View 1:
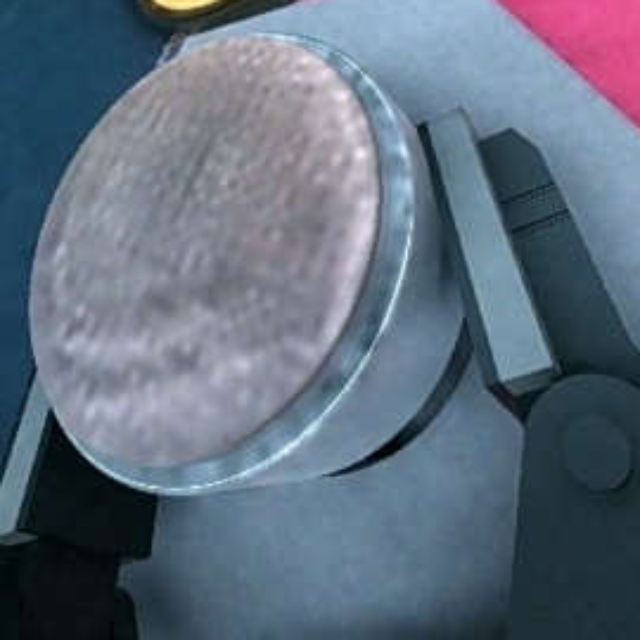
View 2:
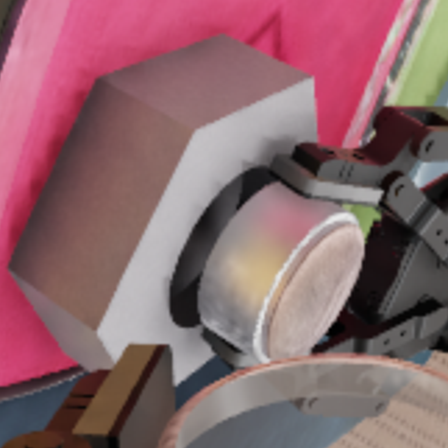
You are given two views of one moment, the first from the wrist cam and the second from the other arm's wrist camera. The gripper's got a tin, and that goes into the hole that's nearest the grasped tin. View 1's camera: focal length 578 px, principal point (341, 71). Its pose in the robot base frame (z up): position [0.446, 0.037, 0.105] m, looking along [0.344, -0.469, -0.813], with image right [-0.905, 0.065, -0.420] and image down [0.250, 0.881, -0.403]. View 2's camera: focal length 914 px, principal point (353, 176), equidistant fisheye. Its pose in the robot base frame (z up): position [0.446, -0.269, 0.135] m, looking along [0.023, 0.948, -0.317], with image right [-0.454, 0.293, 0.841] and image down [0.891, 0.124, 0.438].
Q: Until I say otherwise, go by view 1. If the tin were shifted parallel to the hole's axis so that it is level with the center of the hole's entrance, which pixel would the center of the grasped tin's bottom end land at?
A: (321, 268)

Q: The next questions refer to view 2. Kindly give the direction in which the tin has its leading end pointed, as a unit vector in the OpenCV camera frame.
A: [-0.81, -0.43, 0.39]

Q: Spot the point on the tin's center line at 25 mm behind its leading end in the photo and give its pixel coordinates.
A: (311, 291)

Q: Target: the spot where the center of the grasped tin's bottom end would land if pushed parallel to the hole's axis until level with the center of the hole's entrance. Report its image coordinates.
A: (231, 242)

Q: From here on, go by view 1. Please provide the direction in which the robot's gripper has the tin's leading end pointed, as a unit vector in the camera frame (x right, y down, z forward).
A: [0.43, 0.47, 0.77]

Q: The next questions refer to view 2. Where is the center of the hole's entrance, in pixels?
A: (226, 248)

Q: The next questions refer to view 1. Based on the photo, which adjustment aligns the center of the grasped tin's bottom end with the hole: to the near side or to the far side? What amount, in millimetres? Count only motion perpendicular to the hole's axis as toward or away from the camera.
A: Far side, 3 mm

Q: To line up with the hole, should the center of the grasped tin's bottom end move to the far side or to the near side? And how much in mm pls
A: Far side, 3 mm

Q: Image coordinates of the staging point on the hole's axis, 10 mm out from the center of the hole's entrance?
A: (281, 256)

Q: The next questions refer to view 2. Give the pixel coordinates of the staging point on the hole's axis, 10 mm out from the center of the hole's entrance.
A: (249, 262)

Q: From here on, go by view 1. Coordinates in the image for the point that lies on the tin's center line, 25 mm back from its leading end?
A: (199, 219)

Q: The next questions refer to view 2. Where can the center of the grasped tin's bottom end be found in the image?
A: (253, 255)

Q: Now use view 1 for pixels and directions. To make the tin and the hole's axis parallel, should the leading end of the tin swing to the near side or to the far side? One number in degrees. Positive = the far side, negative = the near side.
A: 2

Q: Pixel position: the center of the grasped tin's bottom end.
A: (294, 261)

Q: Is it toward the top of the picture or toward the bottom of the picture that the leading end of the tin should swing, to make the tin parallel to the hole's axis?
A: Up

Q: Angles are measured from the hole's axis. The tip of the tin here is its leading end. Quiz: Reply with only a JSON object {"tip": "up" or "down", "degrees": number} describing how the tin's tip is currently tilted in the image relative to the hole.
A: {"tip": "down", "degrees": 4}

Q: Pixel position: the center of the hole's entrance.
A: (309, 264)
